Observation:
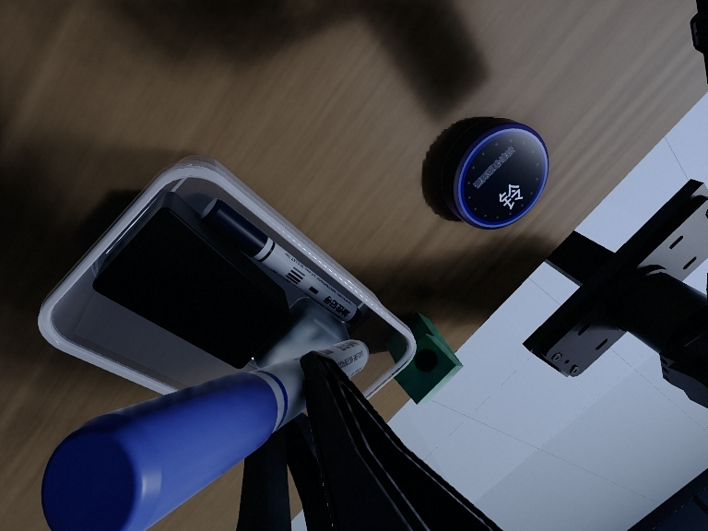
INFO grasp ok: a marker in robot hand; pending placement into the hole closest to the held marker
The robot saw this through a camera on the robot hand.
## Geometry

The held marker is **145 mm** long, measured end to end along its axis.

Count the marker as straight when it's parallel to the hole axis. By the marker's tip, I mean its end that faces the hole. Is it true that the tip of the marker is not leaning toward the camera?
Yes
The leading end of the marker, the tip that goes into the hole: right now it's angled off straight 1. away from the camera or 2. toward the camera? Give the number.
1
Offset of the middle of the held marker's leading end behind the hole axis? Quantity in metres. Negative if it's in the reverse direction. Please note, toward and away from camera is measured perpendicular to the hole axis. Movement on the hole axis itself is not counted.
+0.0030
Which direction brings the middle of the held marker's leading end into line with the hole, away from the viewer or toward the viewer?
Toward
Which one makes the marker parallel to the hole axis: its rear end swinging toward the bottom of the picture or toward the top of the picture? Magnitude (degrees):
Up, 9 degrees
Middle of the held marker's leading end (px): (354, 354)
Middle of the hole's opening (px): (425, 360)
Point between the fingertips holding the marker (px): (290, 380)
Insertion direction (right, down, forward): [0.42, 0.24, 0.87]
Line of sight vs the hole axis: 15 degrees
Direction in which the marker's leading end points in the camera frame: [0.25, 0.08, 0.96]
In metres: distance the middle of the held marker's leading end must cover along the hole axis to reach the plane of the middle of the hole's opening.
Hard to tell from this far: about 0.0950 to 0.1270 m. A closer look would settle it.
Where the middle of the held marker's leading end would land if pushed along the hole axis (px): (421, 362)
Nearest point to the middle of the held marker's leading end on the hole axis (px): (360, 352)
